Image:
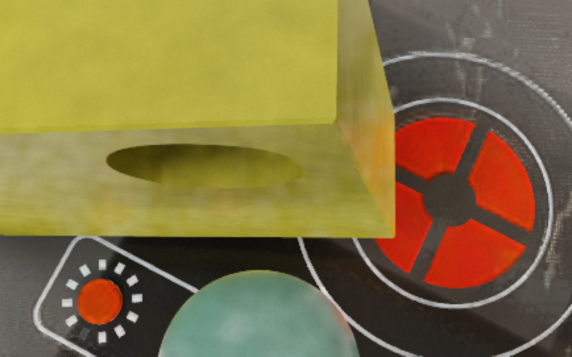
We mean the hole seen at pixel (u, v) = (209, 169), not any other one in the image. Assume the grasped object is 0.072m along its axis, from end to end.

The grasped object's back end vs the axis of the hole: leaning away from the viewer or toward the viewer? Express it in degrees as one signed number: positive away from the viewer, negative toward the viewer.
1
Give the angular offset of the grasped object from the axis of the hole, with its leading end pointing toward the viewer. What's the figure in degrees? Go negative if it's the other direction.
1
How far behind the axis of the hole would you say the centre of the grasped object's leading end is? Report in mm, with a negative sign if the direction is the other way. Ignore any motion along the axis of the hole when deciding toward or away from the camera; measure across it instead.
-19
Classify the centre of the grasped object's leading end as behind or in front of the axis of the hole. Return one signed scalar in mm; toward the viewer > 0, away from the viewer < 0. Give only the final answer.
19
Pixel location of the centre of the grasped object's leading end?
(262, 270)
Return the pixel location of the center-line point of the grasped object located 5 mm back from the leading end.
(261, 314)
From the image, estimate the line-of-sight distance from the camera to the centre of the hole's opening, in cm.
10.6 cm
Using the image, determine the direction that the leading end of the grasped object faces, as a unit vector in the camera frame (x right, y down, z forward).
[0.03, -0.97, 0.23]
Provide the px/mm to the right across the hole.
6.7
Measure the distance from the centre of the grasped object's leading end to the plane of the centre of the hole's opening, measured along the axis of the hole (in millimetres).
16 mm
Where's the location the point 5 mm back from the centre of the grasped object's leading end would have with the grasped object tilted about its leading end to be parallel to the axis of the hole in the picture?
(261, 314)
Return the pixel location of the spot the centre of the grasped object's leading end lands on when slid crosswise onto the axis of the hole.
(203, 278)
